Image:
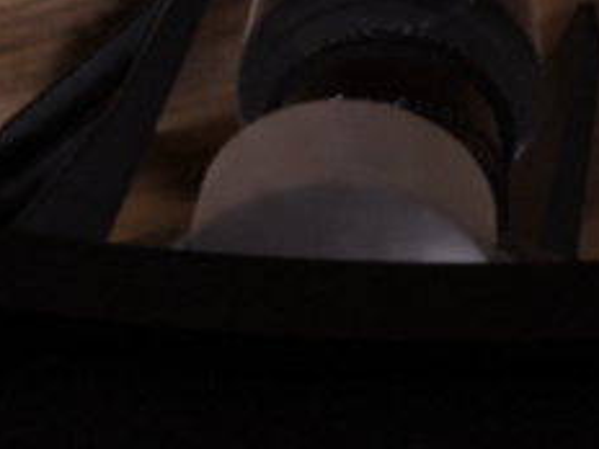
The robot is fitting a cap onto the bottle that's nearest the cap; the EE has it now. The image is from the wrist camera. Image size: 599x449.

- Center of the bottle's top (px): [381, 224]
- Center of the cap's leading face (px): [346, 219]
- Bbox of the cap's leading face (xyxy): [200, 98, 494, 325]
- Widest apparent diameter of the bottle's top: 254 px
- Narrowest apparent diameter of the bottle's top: 179 px
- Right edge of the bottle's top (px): [509, 229]
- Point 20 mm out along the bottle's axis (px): [374, 329]
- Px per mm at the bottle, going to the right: 7.7
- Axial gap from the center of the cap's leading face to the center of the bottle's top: 0.40 cm
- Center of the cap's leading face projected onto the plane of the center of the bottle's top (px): [348, 199]
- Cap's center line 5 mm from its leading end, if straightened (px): [343, 244]
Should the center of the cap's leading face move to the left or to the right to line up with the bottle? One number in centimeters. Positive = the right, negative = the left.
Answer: 0.45
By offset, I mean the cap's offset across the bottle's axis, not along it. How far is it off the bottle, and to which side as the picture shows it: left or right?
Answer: 4.5 mm to the left
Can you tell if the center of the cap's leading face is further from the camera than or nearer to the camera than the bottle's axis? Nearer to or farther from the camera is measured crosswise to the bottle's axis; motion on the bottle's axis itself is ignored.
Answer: Nearer
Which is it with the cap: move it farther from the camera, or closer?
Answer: Move it farther from the camera, 4.1 mm.
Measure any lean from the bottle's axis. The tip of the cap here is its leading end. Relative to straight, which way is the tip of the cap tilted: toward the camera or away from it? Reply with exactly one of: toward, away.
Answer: away
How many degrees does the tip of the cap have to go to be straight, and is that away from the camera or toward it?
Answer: 6°, toward the camera
